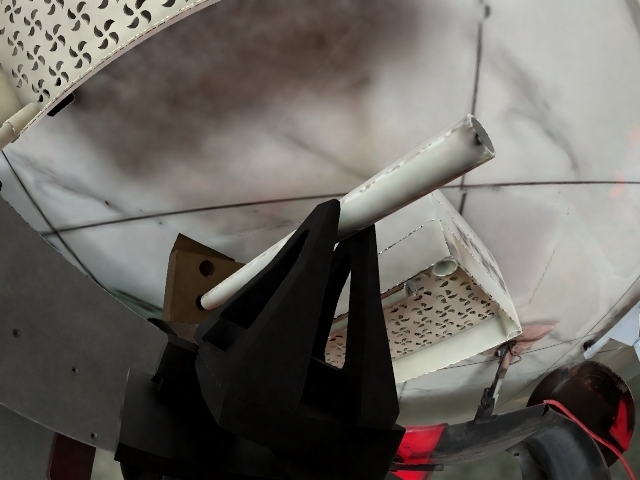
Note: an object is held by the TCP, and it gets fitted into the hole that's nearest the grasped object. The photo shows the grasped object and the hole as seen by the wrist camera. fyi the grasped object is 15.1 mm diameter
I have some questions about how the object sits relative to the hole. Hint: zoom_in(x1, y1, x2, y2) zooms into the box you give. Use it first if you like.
zoom_in(170, 240, 270, 340)
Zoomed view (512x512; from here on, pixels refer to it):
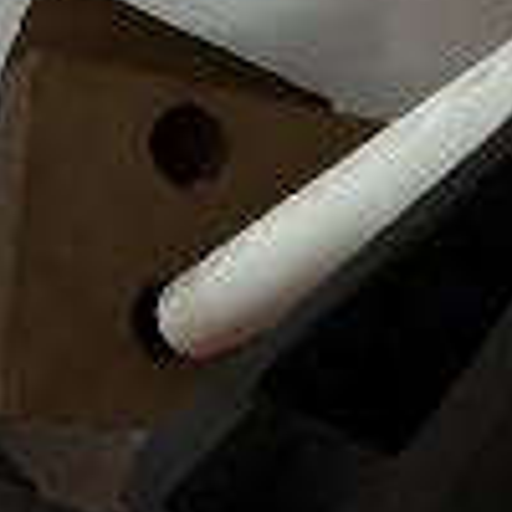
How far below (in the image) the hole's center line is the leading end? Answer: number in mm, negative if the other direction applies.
0
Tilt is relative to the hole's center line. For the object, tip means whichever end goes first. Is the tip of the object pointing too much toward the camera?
No
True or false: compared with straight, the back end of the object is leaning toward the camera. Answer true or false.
true
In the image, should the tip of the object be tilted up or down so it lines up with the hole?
up
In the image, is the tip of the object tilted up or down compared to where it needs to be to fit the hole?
down
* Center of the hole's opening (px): (172, 321)
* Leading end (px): (196, 316)
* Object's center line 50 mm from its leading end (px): (287, 260)
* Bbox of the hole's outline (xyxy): [131, 277, 212, 364]
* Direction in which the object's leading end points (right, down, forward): [-0.59, 0.34, 0.73]
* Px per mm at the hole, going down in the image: 5.3
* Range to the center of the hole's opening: 30.7 cm
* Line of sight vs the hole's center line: 19°
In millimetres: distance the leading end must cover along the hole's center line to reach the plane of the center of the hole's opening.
Hard to tell at this size: about 0 to 30 mm. A closer look would help.
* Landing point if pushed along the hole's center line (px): (169, 319)
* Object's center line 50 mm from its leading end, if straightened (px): (307, 305)
